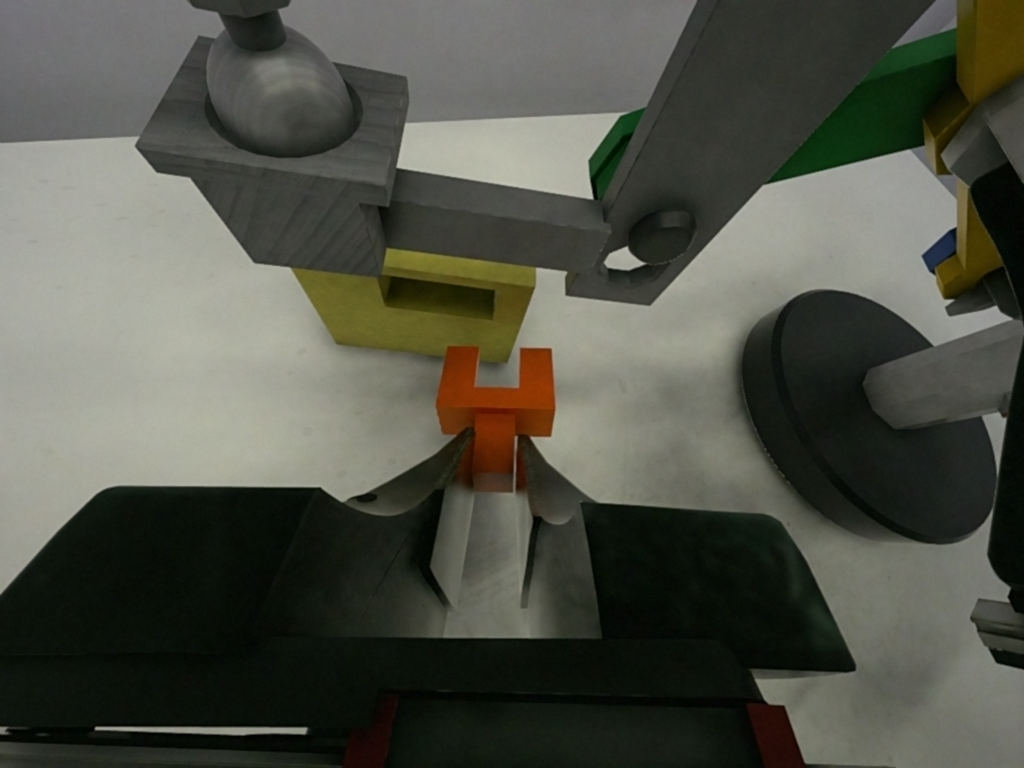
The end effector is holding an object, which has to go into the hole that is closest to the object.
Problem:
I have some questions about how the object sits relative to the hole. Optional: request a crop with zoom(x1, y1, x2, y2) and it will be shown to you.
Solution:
zoom(320, 190, 740, 610)
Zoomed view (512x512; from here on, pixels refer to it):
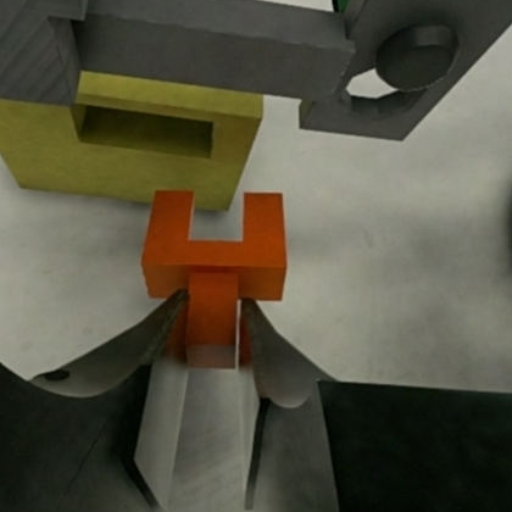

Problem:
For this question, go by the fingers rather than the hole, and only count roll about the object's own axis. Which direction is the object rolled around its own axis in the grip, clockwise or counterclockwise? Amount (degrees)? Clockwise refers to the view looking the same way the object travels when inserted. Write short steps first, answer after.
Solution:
Across its leading end, its midline runs from [158, 209] to [280, 211]
Square in the fingers, that would run from [158, 208] to [280, 212]
So it's rolled about 1° counterclockwise
Final answer: counterclockwise, 1°

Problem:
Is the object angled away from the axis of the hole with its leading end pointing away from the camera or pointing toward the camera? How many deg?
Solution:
away, 18°

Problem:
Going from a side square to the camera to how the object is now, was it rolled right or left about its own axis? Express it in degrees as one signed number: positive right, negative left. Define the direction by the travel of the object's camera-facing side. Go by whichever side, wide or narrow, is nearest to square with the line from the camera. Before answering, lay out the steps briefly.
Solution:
Across its leading end, its midline runs from [158, 209] to [280, 211]
Square to the camera, that would run from [158, 206] to [279, 214]
So it's rolled about 4° left
Final answer: -4

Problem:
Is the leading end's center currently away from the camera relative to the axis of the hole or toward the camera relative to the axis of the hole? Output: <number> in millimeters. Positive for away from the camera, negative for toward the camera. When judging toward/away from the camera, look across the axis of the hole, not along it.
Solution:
16.3

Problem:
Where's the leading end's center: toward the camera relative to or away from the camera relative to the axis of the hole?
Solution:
away

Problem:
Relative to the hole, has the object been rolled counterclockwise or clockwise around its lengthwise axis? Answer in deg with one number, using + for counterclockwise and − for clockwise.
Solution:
10

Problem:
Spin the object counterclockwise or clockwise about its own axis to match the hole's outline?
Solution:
clockwise

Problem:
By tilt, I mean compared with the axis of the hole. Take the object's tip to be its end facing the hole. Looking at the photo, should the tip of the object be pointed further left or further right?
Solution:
It should be pointed further left.

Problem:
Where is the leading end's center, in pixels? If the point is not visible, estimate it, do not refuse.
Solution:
[219, 210]

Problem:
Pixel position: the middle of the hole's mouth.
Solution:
[145, 133]

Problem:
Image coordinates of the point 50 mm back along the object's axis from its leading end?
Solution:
[212, 322]

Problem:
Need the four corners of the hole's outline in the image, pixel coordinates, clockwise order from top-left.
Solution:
[67, 101], [218, 122], [210, 159], [79, 142]

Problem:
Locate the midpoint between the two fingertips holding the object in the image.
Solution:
[213, 291]

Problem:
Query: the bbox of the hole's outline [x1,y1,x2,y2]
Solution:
[67, 101, 218, 159]

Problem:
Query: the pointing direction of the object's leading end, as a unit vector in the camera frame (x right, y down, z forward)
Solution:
[0.03, -0.76, 0.65]

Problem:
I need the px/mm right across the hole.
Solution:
2.8

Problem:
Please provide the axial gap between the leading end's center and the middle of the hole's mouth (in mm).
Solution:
20.4 mm

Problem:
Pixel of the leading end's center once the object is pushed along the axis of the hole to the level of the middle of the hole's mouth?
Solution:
[222, 165]

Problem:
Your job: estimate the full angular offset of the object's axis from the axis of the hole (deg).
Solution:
19°
